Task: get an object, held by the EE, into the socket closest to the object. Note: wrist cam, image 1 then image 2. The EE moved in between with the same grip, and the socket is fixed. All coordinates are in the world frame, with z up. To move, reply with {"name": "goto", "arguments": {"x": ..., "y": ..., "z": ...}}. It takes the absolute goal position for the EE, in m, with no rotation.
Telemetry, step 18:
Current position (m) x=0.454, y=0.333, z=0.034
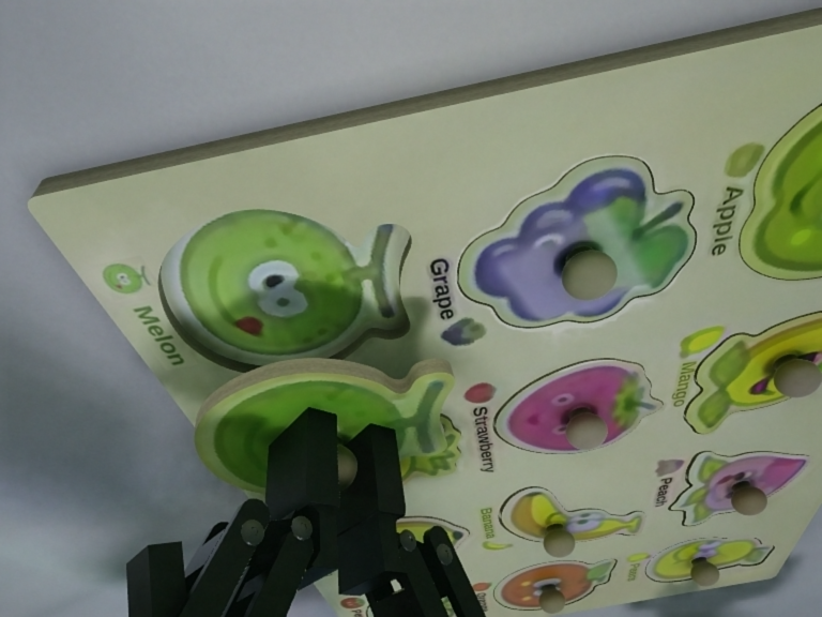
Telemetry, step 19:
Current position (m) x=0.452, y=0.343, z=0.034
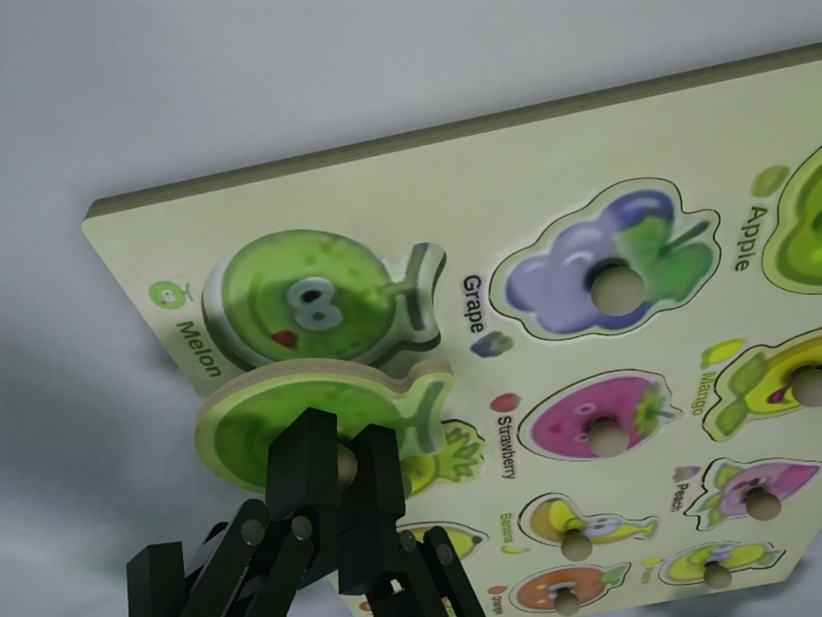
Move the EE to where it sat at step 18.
{"name": "goto", "arguments": {"x": 0.454, "y": 0.333, "z": 0.034}}
